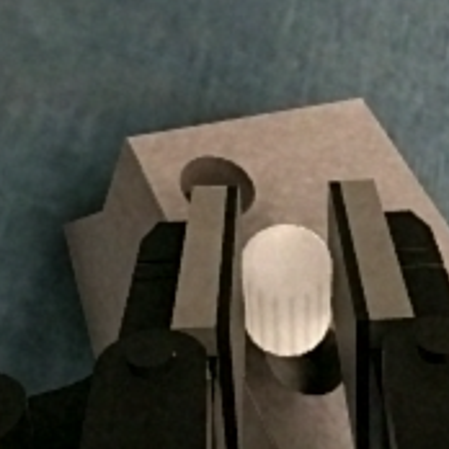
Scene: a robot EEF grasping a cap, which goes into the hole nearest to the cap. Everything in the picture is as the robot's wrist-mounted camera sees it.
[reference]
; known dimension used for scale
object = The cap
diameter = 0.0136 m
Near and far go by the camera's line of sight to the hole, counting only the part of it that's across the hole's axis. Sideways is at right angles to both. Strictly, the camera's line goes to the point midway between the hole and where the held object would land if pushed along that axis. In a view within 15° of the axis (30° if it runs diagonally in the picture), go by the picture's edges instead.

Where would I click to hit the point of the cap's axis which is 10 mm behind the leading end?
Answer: (286, 288)
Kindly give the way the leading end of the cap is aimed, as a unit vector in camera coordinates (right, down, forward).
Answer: [0.03, 0.67, 0.74]
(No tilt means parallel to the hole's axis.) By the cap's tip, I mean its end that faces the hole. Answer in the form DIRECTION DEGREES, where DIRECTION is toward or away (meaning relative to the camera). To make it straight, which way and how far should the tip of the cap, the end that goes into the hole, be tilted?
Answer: toward 11
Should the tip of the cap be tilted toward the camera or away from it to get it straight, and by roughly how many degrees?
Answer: Toward the camera, 11°
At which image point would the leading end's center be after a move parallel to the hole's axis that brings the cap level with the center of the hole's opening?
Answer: (278, 334)
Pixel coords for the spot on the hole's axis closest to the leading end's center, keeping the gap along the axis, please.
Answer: (315, 341)
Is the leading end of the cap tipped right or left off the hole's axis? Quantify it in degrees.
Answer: 16° right
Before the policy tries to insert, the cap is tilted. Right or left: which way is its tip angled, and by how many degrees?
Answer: Right, 16 degrees
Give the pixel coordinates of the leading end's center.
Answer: (287, 321)
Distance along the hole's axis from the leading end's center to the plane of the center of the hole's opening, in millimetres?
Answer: 4 mm
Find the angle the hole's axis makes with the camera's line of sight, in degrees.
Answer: 35
